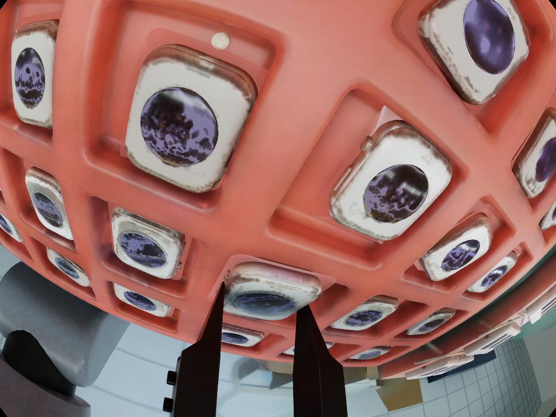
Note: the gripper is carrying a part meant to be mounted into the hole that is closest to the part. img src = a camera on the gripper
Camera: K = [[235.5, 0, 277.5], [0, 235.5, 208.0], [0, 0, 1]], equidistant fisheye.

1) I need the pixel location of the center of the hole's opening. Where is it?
[278, 302]
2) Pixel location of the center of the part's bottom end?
[265, 285]
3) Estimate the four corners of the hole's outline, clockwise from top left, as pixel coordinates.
[244, 256], [356, 288], [299, 328], [213, 309]
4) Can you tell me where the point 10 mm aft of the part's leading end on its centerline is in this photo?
[264, 305]
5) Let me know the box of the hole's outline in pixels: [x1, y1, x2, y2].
[213, 256, 356, 328]
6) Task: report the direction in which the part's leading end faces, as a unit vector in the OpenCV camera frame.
[0.02, -0.71, 0.71]
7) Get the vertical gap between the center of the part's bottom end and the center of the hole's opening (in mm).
2.4
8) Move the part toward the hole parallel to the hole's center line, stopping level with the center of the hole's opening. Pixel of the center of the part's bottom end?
[265, 280]
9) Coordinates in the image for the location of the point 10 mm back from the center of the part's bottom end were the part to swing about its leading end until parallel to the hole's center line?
[263, 304]
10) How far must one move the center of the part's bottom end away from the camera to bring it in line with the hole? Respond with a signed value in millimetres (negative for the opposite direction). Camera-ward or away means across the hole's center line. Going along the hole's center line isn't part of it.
21.0
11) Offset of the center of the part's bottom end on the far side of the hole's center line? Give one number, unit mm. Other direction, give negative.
-21.0
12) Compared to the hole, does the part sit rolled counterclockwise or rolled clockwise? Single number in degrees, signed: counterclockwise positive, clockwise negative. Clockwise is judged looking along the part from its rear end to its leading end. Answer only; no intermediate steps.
-0.3
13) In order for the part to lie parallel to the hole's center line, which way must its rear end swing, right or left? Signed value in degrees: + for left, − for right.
0.6
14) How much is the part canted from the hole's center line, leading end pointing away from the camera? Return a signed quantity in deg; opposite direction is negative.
-5.6
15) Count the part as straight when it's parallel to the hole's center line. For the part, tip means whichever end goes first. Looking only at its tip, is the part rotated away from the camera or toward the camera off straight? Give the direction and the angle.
Toward the camera, 5.6°
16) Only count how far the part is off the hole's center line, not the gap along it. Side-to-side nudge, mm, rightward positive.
7.0 mm
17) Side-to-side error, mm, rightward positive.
-7.0 mm
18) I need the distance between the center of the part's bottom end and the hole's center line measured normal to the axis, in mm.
22.2
